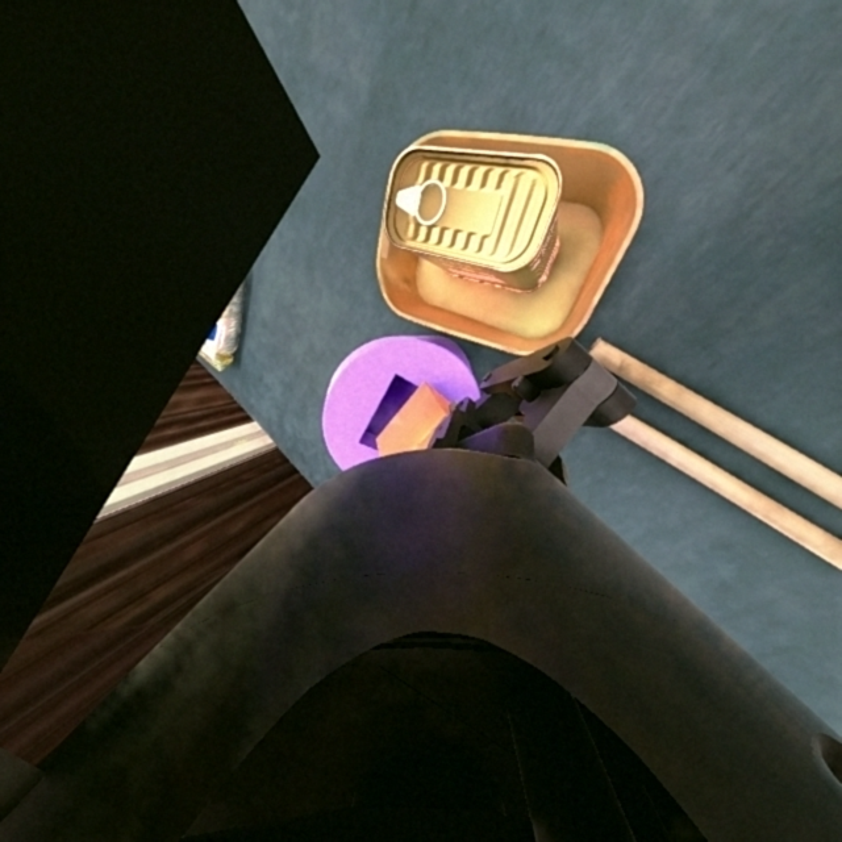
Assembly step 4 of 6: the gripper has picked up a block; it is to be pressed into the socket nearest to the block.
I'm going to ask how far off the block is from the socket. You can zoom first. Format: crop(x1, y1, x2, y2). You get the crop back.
crop(350, 320, 570, 540)
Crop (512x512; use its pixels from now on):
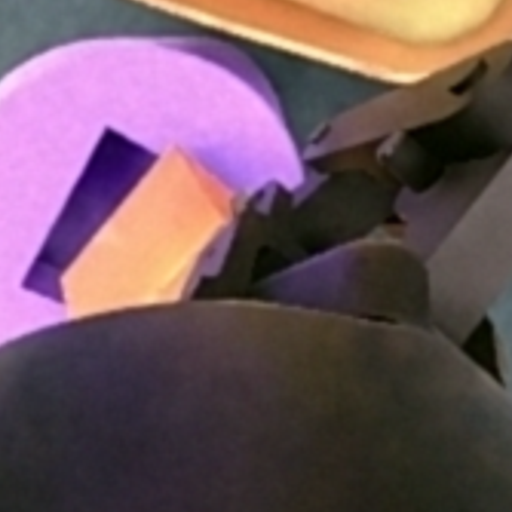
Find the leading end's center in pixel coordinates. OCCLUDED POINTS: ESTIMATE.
(175, 254)
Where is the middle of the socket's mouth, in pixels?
(136, 243)
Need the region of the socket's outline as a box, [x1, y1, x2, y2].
[17, 124, 248, 343]
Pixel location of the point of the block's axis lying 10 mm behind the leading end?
(184, 269)
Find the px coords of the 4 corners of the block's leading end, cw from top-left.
(172, 142), (284, 232), (177, 348), (59, 278)
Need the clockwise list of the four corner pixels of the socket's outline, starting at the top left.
(106, 124), (248, 202), (161, 343), (17, 286)
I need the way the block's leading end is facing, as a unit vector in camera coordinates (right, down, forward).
[-0.25, -0.43, 0.87]
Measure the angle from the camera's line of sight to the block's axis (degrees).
32 degrees
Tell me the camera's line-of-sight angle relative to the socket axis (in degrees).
25 degrees
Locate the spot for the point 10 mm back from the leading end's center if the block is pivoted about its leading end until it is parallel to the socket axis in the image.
(184, 267)
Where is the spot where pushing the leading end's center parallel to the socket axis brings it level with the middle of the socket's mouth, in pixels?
(169, 245)
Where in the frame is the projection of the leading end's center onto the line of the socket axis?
(141, 251)
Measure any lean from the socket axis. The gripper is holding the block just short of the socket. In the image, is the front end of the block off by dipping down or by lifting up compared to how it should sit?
up
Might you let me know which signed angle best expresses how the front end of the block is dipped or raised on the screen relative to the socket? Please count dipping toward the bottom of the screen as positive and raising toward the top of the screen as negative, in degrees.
-5°
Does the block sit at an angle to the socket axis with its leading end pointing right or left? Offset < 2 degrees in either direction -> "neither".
neither
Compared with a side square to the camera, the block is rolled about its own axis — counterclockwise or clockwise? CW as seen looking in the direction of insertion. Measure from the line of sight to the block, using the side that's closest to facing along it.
counterclockwise
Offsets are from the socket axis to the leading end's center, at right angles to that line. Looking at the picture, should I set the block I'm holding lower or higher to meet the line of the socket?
higher
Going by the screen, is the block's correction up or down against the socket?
The correction is up on the screen.
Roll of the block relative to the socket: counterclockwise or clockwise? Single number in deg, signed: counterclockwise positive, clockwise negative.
-9
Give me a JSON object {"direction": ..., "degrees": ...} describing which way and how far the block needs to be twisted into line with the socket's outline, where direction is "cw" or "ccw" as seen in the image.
{"direction": "ccw", "degrees": 9}
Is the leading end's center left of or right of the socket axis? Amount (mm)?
right, 11 mm
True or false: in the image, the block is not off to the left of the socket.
True
